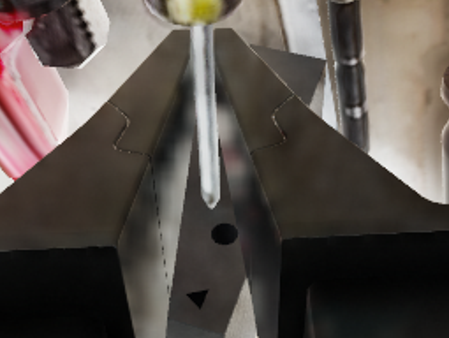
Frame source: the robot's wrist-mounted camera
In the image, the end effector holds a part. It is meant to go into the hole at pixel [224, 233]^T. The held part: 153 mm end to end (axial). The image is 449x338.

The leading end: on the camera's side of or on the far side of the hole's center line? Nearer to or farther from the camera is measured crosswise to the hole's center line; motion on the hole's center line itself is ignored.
far side
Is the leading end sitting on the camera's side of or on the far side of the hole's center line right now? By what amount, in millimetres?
far side, 8 mm
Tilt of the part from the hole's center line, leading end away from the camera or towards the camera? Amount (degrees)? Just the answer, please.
away, 1°
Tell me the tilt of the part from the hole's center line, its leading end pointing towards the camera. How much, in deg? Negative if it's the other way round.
-1
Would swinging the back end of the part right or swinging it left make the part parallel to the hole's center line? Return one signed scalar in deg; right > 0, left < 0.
-1
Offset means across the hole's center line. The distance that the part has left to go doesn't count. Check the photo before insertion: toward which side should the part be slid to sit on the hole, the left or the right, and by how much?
The right, 3 mm
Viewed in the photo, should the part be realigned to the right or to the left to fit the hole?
Right
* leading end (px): [211, 205]
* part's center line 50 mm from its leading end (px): [207, 55]
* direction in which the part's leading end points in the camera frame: [-0.02, 0.73, 0.69]
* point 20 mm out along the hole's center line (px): [221, 180]
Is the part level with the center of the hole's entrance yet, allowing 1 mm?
yes
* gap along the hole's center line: 0 mm
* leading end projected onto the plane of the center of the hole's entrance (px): [211, 206]
